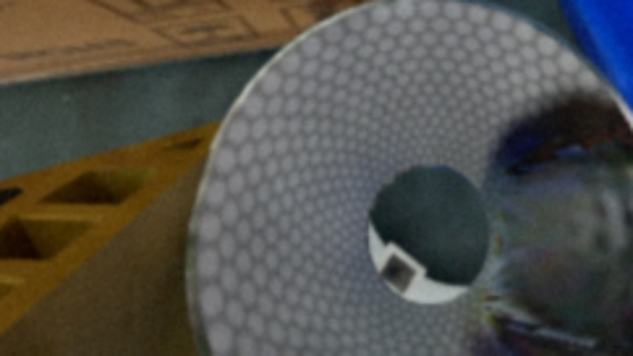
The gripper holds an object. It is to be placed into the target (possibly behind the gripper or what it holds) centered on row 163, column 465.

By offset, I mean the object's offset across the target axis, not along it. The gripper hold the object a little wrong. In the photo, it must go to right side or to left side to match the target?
Right side
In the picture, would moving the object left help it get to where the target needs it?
No
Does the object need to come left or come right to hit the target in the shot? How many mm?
Right, 14 mm
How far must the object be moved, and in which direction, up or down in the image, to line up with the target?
15 mm up
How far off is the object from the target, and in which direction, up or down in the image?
15 mm down
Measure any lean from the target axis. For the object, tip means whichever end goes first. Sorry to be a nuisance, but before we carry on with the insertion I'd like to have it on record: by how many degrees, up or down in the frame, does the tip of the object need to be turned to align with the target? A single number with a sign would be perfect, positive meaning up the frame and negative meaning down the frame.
+13.4°
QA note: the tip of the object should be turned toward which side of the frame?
Left
